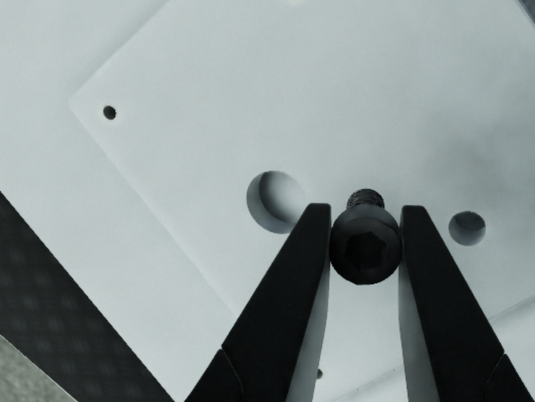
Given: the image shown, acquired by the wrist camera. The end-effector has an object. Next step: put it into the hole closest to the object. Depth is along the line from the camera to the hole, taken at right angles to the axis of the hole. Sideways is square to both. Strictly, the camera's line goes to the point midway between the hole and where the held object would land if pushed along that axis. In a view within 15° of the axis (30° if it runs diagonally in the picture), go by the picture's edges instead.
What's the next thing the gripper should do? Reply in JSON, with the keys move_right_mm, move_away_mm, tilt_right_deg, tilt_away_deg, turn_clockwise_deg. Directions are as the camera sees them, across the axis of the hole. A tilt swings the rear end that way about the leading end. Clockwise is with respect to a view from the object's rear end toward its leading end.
{"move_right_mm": 23.1, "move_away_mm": 0.9, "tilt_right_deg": -12, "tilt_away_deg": 10, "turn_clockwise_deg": 0}
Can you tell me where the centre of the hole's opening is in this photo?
(467, 228)
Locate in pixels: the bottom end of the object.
(365, 206)
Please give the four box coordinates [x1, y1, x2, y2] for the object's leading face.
[346, 187, 384, 224]
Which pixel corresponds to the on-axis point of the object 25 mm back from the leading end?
(365, 245)
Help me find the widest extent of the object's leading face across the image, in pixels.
38 px
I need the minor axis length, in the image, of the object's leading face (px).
36 px
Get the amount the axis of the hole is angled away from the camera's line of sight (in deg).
23.2°
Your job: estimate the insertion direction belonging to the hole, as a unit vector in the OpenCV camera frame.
[0.24, -0.30, 0.92]
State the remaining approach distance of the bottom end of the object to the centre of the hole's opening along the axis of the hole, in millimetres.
17.1 mm
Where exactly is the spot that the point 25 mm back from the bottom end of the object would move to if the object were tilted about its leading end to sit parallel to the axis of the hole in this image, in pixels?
(328, 253)
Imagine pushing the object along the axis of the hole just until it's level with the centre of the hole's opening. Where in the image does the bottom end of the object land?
(384, 181)
